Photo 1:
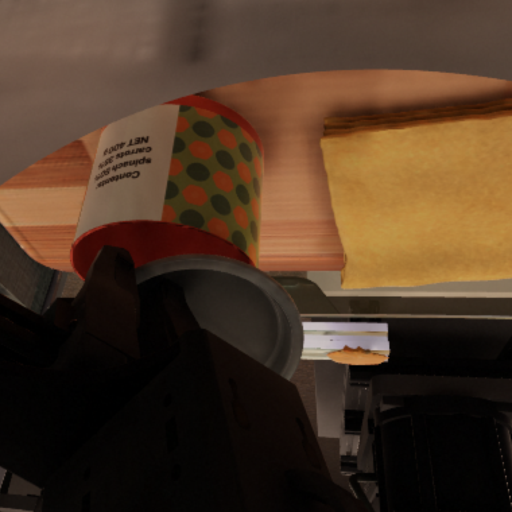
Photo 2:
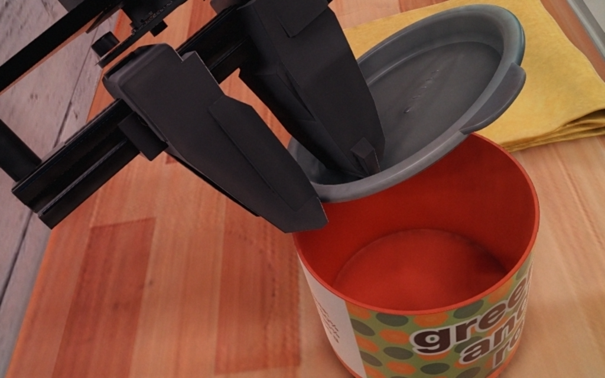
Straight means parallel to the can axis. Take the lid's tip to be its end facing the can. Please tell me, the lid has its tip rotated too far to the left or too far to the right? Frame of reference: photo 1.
Too far to the left.

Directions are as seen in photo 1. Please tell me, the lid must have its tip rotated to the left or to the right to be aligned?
To the right.

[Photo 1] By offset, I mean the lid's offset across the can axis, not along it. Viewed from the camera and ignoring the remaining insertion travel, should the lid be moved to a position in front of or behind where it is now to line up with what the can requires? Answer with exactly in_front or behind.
behind

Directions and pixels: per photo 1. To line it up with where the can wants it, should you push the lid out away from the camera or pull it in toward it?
Push out

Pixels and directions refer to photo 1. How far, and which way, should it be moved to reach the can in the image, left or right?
13 mm left

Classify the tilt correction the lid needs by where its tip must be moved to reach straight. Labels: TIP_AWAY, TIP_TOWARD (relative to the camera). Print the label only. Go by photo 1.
TIP_TOWARD
